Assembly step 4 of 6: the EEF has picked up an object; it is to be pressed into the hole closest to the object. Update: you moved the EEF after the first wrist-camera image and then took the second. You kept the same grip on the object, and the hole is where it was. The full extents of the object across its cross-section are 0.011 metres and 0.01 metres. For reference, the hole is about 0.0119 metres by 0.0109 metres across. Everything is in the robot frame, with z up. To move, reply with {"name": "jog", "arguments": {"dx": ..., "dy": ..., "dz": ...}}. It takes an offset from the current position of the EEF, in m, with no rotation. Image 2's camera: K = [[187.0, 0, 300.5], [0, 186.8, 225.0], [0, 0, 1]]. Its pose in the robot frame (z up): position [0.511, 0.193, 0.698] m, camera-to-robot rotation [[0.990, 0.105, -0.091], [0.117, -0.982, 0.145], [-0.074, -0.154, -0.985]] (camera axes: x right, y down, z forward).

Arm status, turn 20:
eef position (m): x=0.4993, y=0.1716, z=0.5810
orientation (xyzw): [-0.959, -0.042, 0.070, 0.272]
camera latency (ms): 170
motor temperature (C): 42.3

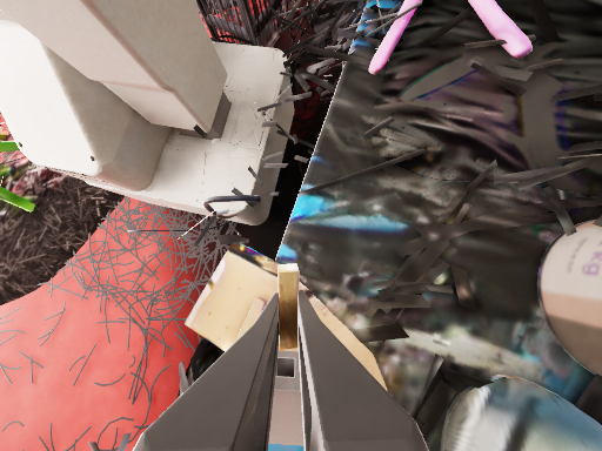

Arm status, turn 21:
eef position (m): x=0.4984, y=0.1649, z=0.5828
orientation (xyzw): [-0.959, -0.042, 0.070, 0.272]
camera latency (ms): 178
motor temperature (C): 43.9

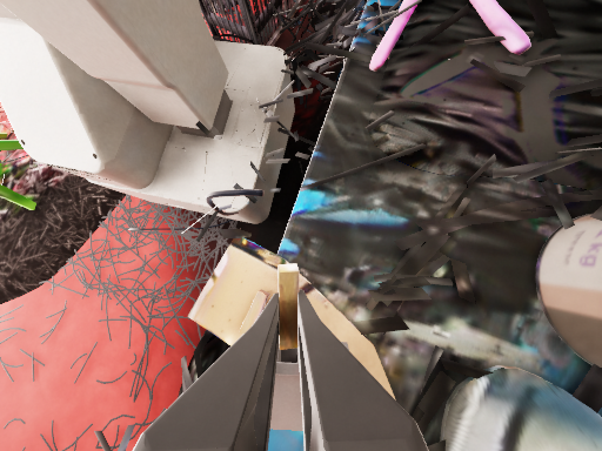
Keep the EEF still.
{"name": "jog", "arguments": {"dx": 0.0000, "dy": 0.0000, "dz": 0.0000}}
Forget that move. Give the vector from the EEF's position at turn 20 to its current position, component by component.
x=-0.0009, y=-0.0067, z=0.0018
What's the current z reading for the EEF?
0.5828
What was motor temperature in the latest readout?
43.9 C
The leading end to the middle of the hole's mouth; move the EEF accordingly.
{"name": "jog", "arguments": {"dx": 0.0002, "dy": -0.0094, "dz": -0.0063}}
